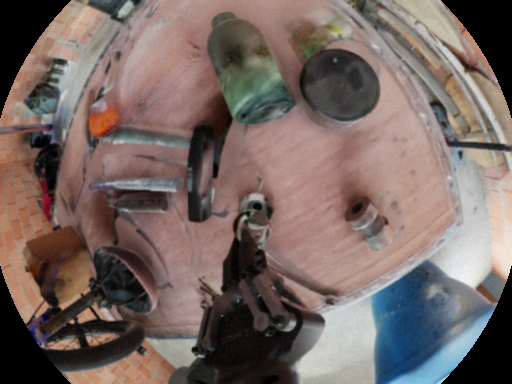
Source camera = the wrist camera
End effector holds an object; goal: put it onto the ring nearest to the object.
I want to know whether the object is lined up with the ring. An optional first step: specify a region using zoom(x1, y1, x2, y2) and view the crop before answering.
zoom(210, 170, 310, 270)
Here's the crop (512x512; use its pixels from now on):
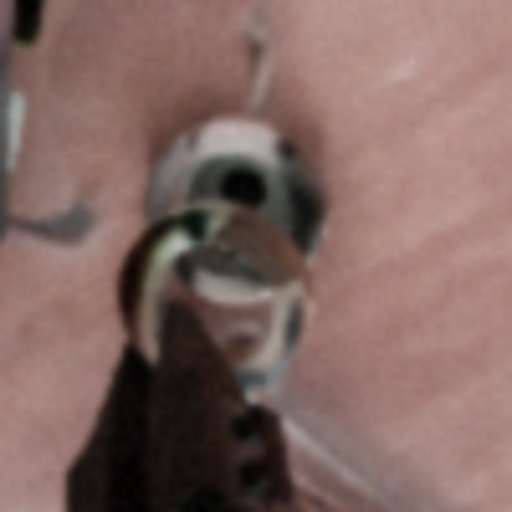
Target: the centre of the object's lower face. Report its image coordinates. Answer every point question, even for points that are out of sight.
(223,291)
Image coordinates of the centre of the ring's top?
(230,217)
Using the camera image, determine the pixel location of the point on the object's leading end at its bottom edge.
(221,378)
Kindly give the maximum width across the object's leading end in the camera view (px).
188 px
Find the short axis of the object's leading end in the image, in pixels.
171 px
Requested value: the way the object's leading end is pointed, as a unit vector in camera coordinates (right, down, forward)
[0.27, -0.10, 0.96]
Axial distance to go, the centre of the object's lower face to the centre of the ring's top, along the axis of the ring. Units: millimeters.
Hard to tell at this size: probably 1 to 21 mm. A closer look would settle it.
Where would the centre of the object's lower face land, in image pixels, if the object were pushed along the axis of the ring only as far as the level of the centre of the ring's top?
(230,281)
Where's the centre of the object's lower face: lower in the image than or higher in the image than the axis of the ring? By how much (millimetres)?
lower, 14.1 mm
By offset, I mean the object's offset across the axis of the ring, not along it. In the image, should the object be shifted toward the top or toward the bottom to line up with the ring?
Toward the top
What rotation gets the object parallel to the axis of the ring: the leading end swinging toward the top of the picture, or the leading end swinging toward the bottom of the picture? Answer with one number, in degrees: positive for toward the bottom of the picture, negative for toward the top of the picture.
-5.1
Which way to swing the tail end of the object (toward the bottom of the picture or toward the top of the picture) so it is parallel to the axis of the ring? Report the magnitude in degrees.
down, 5.1 degrees
